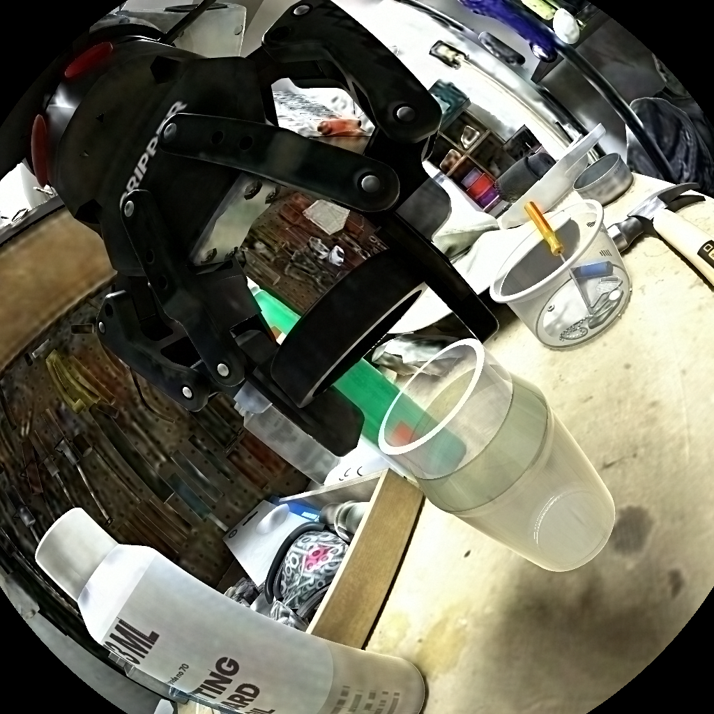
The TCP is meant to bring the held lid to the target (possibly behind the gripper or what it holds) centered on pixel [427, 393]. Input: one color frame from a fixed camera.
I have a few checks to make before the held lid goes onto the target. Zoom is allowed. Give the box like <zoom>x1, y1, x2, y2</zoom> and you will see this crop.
<zoom>250, 240, 520, 510</zoom>
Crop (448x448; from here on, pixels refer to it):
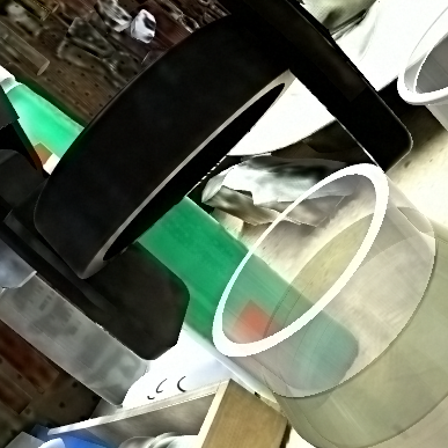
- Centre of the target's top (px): (293, 254)
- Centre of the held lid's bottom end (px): (195, 173)
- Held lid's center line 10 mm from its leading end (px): (153, 130)
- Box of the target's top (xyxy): [212, 164, 389, 357]
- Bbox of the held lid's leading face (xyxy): [81, 62, 304, 280]
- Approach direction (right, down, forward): [0.75, 0.65, 0.13]
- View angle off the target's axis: 68 degrees
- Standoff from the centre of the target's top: 20.9 mm
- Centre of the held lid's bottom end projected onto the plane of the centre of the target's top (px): (286, 253)
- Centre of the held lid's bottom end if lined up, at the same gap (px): (200, 172)

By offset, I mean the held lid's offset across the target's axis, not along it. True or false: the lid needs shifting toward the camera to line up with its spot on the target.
True

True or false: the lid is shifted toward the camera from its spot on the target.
False

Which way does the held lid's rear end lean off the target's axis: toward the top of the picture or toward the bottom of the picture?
Up

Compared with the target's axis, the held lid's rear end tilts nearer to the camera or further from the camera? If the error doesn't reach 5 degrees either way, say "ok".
Further

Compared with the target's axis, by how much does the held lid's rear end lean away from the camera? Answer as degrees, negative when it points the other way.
+12
